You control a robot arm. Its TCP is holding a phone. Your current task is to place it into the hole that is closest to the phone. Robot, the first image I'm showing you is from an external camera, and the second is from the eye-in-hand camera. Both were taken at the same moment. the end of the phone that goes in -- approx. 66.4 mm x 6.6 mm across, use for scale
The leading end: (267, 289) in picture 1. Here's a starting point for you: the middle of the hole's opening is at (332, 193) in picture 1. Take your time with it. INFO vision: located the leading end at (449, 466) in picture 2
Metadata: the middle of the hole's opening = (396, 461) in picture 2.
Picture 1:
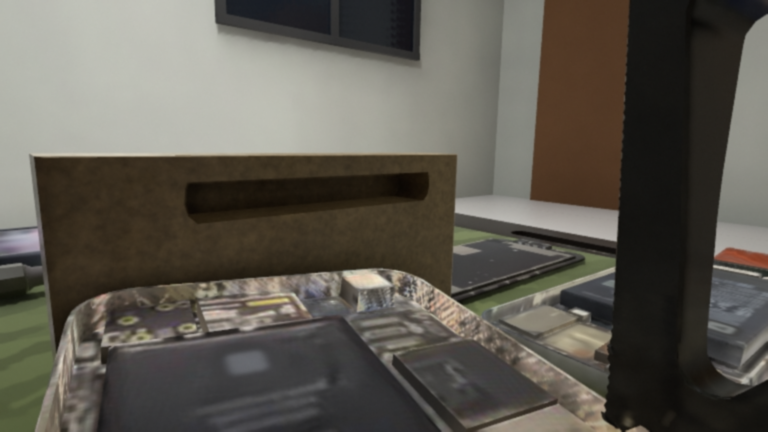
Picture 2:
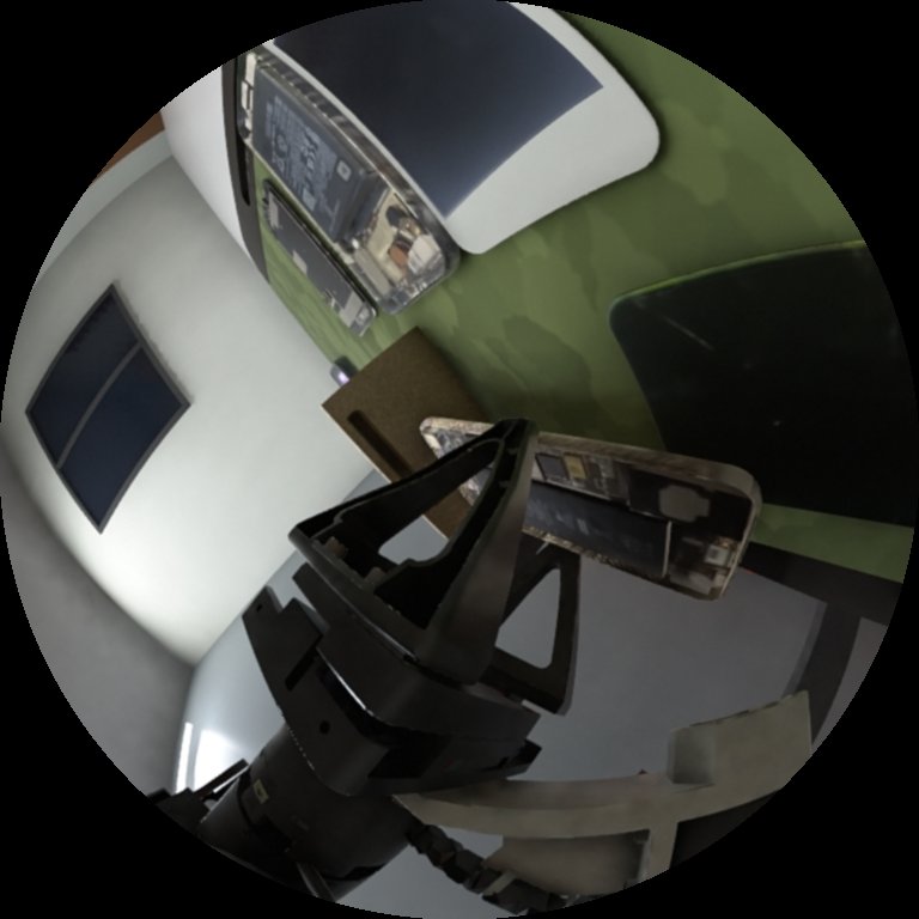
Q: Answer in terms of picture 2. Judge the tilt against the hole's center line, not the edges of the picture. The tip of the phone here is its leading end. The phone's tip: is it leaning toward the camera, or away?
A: toward
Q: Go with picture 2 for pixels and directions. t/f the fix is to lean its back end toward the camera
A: true
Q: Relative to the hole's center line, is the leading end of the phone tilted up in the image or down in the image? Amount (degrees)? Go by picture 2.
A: 1° up
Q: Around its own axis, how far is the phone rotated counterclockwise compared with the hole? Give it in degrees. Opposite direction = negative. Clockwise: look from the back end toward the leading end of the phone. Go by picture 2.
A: -3
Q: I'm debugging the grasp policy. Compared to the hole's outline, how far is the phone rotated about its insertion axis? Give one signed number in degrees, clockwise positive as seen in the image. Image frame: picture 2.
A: 3°
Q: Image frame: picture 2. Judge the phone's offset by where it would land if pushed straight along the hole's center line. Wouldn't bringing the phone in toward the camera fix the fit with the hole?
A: Yes
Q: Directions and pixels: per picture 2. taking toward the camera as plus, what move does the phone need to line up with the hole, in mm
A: +26.6 mm
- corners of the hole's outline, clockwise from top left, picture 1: (183, 182), (429, 172), (428, 199), (185, 225)
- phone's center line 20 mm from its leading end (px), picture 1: (297, 334)
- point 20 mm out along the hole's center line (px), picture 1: (387, 202)
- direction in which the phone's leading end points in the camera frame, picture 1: [-0.48, -0.25, 0.84]
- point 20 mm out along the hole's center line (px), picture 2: (408, 466)
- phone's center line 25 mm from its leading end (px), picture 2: (481, 476)
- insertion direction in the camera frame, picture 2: [-0.45, -0.10, 0.89]
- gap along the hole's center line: 6.0 mm
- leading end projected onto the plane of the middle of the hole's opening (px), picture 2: (444, 465)
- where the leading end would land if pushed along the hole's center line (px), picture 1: (254, 282)
